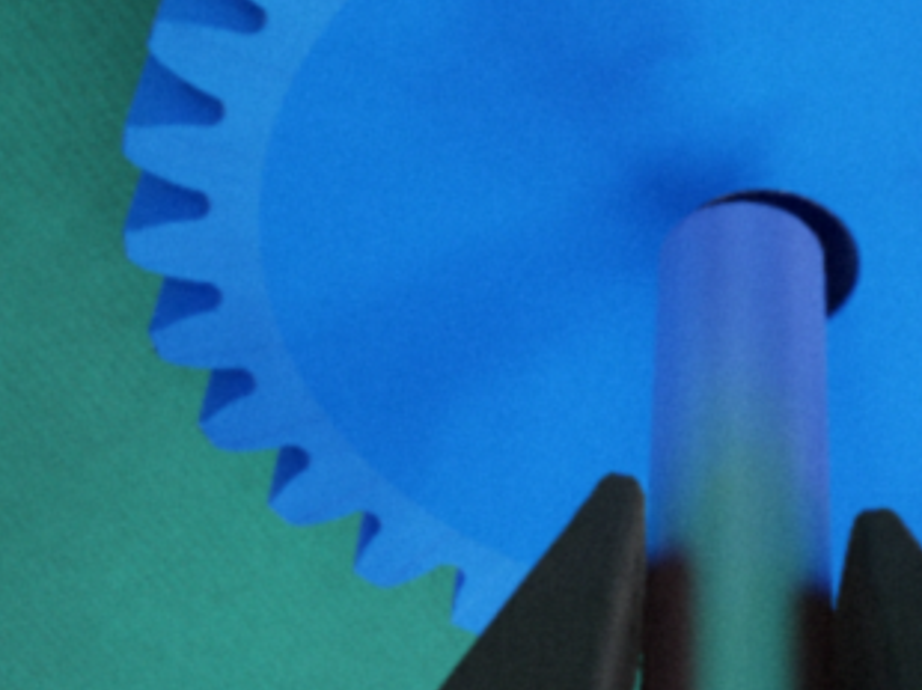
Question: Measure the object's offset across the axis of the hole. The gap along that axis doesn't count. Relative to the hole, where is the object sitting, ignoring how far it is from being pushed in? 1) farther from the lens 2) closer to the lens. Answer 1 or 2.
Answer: 2
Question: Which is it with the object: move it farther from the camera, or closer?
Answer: Move it farther from the camera, 6 mm.
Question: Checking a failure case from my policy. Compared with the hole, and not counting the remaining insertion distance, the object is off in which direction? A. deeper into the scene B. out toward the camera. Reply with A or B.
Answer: B
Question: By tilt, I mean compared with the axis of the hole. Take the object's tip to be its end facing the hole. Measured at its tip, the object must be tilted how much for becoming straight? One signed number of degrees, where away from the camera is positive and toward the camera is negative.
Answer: +4°
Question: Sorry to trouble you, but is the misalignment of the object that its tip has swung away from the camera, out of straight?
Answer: No
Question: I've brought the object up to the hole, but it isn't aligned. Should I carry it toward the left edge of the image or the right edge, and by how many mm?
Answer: The right edge, 2 mm
